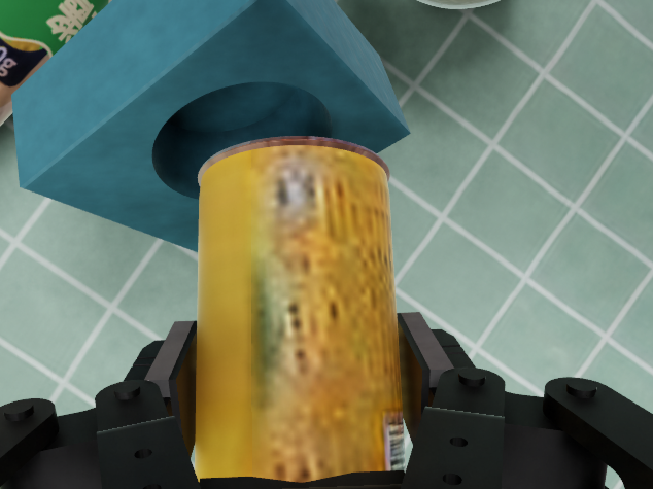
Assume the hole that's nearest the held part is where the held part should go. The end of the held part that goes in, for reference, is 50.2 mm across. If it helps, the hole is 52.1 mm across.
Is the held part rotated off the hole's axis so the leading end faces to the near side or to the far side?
near side
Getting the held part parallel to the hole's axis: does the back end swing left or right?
right
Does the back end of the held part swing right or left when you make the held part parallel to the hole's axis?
right
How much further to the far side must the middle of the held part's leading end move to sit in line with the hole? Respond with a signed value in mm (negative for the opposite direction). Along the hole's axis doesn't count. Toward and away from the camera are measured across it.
7
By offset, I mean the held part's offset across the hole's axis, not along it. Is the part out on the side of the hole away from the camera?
No
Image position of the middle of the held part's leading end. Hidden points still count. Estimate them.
(293, 178)
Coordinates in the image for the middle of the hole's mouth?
(244, 149)
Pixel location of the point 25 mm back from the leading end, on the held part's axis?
(295, 270)
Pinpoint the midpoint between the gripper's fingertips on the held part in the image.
(299, 356)
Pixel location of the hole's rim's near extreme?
(223, 87)
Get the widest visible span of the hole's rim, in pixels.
183
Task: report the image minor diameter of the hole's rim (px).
114
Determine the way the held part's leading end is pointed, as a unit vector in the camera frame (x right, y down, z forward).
[-0.02, -0.98, 0.19]
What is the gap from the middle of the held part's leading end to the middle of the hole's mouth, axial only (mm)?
18
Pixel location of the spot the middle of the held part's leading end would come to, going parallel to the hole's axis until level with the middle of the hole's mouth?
(277, 124)
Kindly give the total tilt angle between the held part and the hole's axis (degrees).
17
